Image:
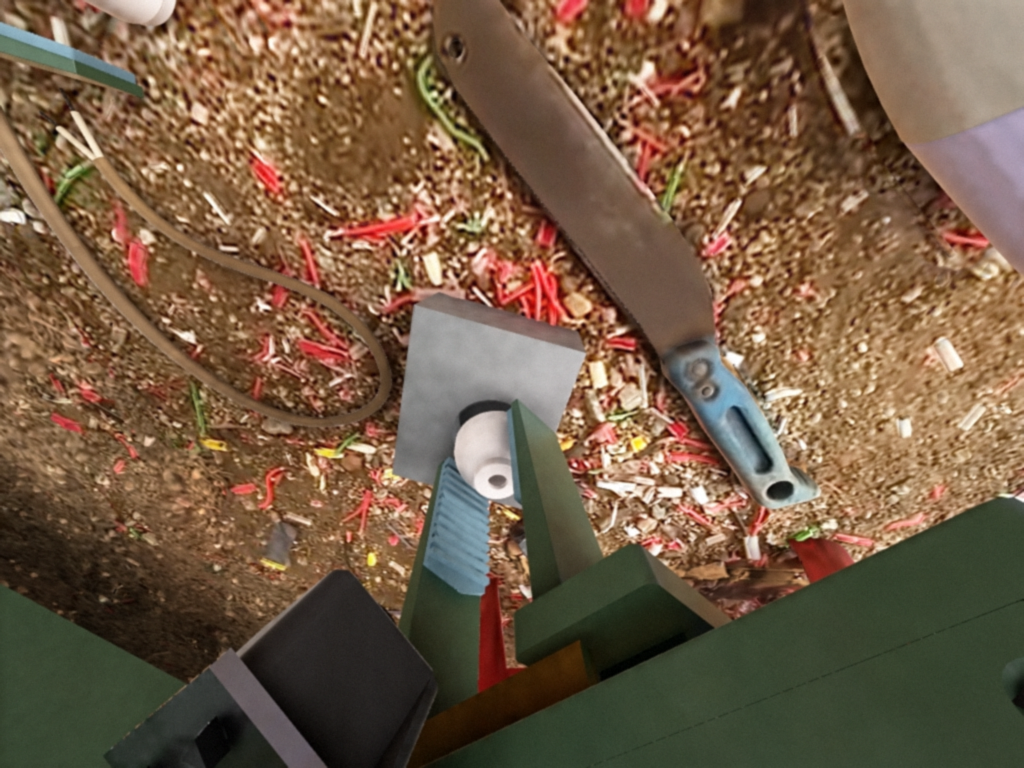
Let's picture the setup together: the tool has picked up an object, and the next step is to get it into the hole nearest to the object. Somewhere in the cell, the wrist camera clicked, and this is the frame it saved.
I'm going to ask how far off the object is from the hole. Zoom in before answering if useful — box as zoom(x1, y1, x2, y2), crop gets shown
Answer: zoom(390, 330, 570, 510)
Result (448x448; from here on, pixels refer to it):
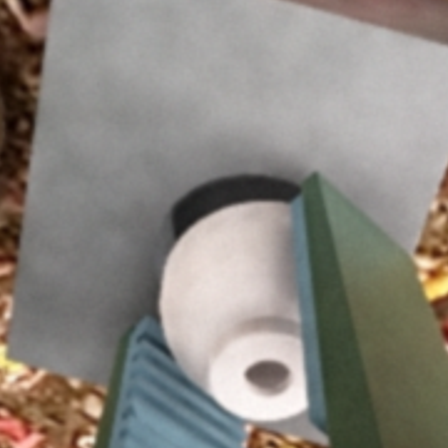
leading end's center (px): (263, 284)
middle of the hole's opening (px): (255, 266)
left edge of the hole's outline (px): (155, 242)
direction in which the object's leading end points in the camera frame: [-0.07, -0.46, 0.89]
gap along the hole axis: 4.5 mm
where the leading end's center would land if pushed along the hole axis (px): (267, 270)

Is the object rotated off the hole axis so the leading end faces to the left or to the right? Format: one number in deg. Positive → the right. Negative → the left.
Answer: -9

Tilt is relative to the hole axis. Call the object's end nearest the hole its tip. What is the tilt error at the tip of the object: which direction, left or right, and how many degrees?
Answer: Left, 9°

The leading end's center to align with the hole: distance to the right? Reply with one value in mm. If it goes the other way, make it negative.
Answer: -2.1

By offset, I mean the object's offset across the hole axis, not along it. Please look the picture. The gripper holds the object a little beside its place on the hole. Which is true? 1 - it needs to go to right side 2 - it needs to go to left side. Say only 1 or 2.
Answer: 2

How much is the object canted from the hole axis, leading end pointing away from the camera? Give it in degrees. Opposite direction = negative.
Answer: -1

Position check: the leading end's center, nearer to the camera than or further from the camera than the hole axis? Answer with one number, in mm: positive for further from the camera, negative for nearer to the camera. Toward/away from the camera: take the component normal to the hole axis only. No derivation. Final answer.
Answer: 0.3
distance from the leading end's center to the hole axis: 2.2 mm
